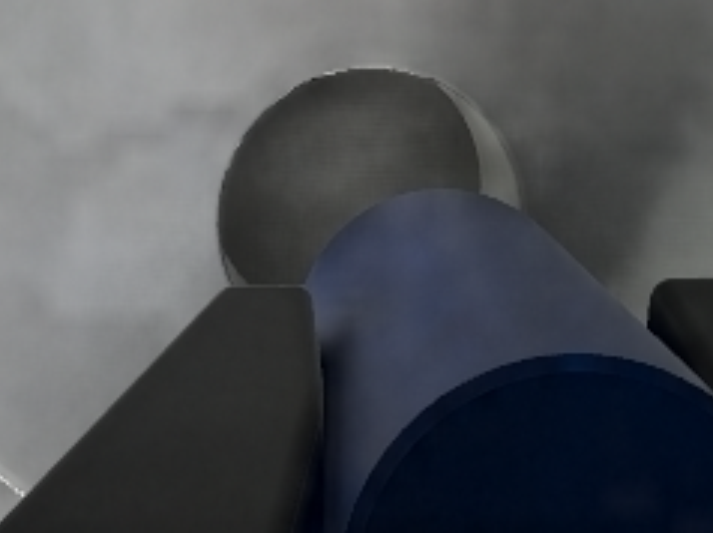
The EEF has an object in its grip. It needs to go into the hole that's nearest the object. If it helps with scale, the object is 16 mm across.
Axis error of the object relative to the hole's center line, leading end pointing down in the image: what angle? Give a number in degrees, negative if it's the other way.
1.7
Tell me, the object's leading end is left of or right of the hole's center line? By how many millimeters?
3.5 mm right
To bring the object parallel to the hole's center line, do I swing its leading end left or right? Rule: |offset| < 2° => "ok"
left
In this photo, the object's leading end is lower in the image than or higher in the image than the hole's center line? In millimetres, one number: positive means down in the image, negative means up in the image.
5.9
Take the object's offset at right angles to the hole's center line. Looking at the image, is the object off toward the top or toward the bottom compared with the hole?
It's off toward the bottom of the image.
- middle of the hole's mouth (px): [371, 220]
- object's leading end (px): [442, 336]
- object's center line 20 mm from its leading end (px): [482, 414]
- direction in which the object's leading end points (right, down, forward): [-0.01, 0.05, 1.00]
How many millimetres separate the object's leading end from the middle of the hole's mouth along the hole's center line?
Can't tell exactly from nearly end-on: roughly 0 to 5 mm. A look from the side would settle it.
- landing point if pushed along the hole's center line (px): [434, 326]
